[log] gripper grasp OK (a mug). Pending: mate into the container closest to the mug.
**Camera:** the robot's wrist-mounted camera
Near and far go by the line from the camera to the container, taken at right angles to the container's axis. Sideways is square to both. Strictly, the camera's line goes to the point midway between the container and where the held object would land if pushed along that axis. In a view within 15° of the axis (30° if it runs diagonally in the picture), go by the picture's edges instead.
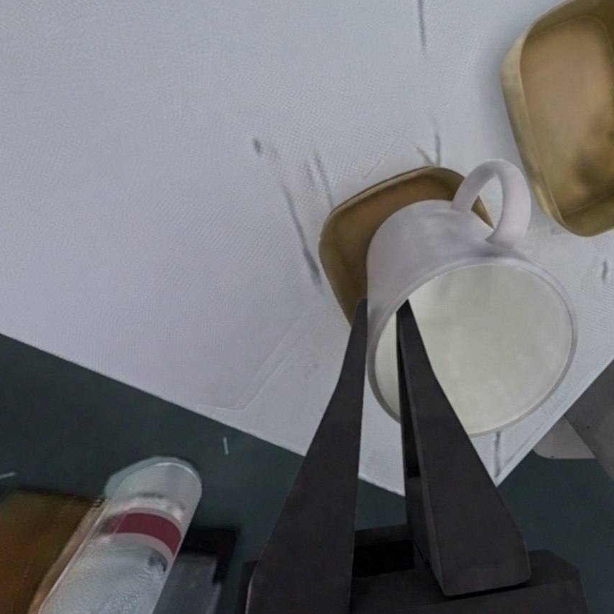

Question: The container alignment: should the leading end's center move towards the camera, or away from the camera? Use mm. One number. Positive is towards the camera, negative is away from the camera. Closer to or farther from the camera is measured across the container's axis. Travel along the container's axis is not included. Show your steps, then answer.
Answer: Leading end at x=432, y=262, container at x=431, y=294
Gap along the axis ≈ 9.5 mm
Pushed straight in, it lands at x=428, y=257
Its miss has a component of 33.0 px towards the camera
Scale that way ≈ 1.27 px/mm
Offset = 33.0 / 1.27 = 26.0 mm
Answer: -26.0
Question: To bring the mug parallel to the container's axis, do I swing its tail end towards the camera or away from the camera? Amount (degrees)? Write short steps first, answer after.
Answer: If it were straight, the mug would be seen about 26° from end-on
It's seen about 27° from end-on
Its tail end leans 27 - 26 = 1° away from the camera, so its leading end points towards the camera
Answer: Towards, 1°
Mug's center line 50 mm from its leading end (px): x=451, y=303
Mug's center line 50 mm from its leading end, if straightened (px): x=456, y=299
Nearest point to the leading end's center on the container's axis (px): x=435, y=300
